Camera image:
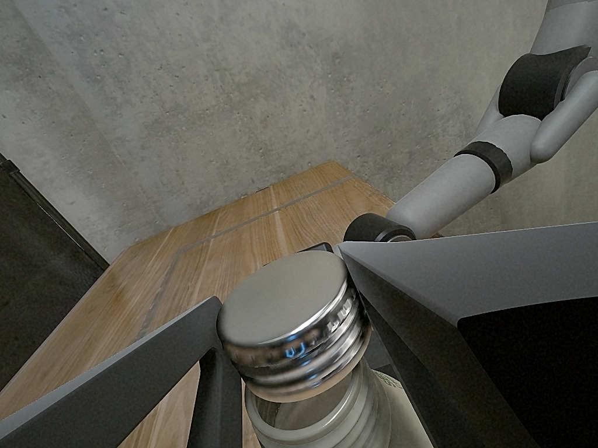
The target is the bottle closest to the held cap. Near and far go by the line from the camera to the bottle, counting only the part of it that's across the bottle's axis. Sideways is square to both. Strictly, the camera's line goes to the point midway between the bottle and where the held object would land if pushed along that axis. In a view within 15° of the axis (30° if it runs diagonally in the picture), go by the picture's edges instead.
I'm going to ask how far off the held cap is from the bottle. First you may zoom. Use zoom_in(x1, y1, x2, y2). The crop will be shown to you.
zoom_in(140, 158, 430, 448)
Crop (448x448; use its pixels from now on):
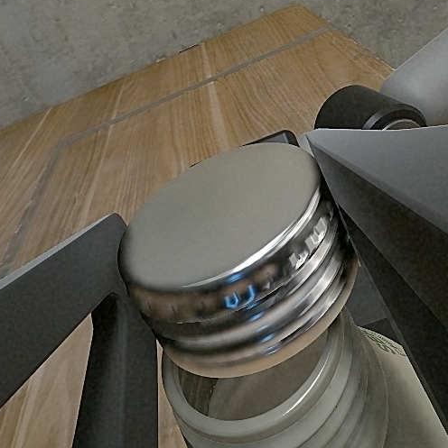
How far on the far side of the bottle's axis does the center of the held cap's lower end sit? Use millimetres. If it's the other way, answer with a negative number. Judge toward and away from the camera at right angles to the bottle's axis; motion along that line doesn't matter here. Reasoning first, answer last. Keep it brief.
Leading end at (253, 274), bottle at (246, 327)
Gap along the axis ≈ 4.7 mm
Pushed straight on, it lands at (262, 291)
Its miss has a component of 20.8 px away from the camera
Scale that way ≈ 4.41 px/mm
Offset = 20.8 / 4.41 = 4.7 mm
Answer: +4.7
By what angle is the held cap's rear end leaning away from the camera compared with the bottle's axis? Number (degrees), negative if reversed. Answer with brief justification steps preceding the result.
If it were straight, the held cap would be seen about 46° from end-on
It's seen about 51° from end-on
Its rear end leans 51 - 46 = 5° away from the camera, so its leading end points toward the camera
Answer: +5
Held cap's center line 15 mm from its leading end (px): (220, 210)
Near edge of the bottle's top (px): (290, 413)
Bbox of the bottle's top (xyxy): [158, 251, 339, 434]
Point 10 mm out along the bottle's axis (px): (224, 289)
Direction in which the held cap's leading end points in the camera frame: [0.39, 0.86, 0.33]
